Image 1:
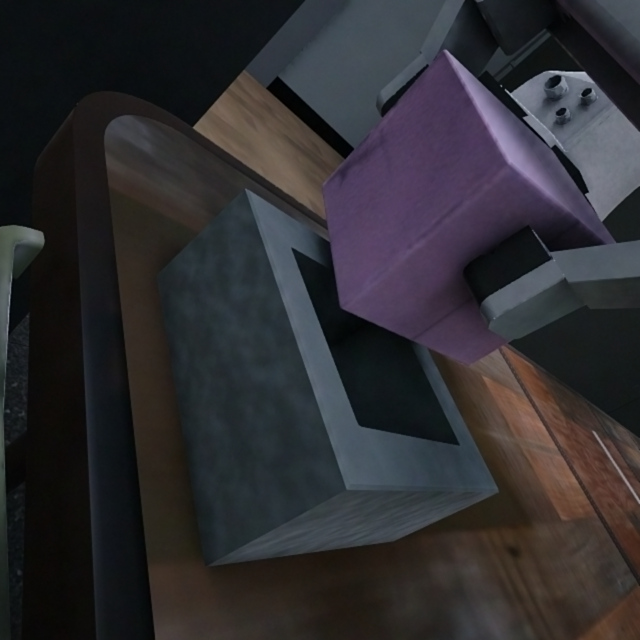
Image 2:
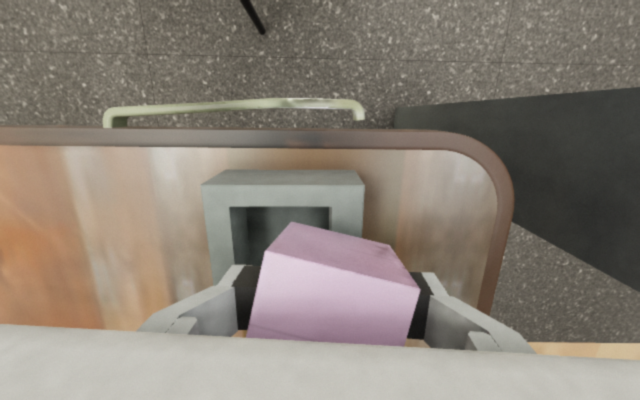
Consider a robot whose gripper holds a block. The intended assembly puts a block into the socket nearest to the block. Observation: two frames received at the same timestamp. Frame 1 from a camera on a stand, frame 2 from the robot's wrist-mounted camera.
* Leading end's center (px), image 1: [393, 275]
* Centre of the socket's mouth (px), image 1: [379, 350]
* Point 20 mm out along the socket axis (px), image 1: [441, 308]
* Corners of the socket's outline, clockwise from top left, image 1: [290, 246], [391, 304], [460, 446], [358, 426]
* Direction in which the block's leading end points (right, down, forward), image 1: [-0.61, 0.54, 0.58]
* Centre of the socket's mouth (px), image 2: [282, 252]
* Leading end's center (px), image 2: [328, 280]
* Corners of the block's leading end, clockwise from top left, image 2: [291, 220], [390, 244], [364, 338], [269, 314]
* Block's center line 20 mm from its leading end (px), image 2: [327, 299]
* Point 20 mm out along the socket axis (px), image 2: [276, 274]
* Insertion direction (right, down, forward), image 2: [-0.01, -0.30, 0.95]
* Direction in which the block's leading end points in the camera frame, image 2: [0.06, -0.10, 0.99]
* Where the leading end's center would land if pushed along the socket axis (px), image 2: [327, 269]
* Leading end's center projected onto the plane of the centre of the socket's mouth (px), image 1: [367, 294]

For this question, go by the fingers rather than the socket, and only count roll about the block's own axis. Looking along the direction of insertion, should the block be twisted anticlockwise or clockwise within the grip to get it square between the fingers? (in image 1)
anticlockwise

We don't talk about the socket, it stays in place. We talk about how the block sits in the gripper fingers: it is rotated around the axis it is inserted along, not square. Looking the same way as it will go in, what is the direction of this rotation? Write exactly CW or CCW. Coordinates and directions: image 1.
CW

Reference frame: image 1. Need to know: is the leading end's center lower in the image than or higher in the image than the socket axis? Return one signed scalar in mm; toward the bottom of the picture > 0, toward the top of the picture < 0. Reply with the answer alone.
-14.9

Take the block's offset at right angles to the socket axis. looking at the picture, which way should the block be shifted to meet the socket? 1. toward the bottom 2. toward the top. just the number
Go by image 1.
1

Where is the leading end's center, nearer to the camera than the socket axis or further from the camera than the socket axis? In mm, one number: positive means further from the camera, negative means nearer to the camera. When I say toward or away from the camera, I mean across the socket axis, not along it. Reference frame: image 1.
20.9

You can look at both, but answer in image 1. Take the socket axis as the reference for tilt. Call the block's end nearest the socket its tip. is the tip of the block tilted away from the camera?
yes

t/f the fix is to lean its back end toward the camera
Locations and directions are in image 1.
false

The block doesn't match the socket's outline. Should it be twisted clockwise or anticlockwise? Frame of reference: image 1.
anticlockwise

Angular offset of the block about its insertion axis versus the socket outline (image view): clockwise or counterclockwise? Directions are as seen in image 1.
clockwise
